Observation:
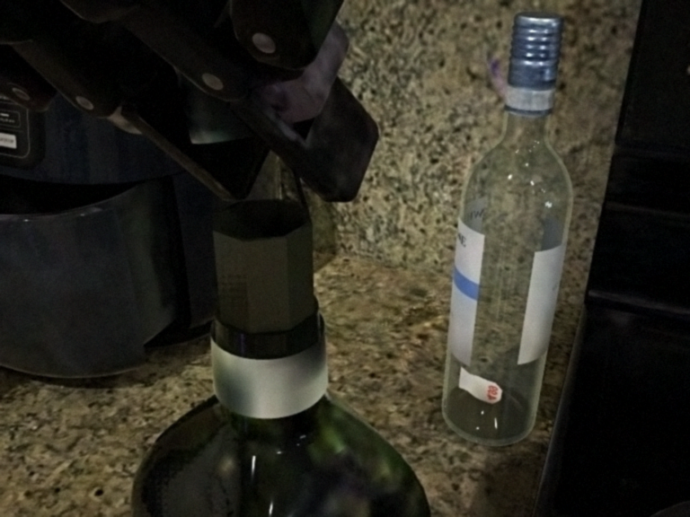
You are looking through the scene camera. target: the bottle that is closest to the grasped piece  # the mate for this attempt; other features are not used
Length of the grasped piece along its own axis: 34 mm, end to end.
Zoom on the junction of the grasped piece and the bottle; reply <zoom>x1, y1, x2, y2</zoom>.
<zoom>140, 60, 400, 320</zoom>
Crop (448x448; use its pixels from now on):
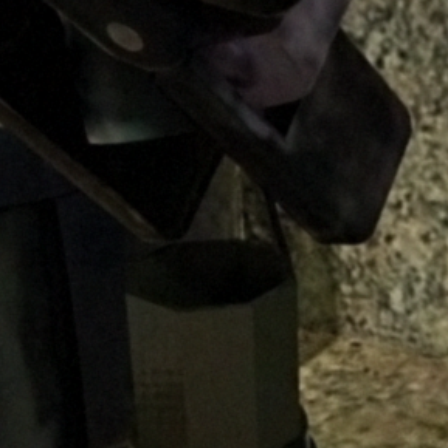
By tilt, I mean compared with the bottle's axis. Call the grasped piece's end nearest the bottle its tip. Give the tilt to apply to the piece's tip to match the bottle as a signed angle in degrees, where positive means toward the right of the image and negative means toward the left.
-10°
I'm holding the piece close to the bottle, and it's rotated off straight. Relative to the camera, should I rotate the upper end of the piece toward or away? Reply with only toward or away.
toward
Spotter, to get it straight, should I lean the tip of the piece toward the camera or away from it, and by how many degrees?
Away from the camera, 12°
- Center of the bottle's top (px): (210, 273)
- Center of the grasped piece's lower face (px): (202, 117)
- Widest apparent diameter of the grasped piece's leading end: 231 px
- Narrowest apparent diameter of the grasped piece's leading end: 23 px
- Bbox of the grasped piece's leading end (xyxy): [88, 93, 314, 144]
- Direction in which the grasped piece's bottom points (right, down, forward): [0.18, 0.94, 0.30]
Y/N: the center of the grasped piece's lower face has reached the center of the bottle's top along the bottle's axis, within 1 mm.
No
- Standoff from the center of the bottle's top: 23 mm
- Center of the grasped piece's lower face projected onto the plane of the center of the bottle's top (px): (210, 272)
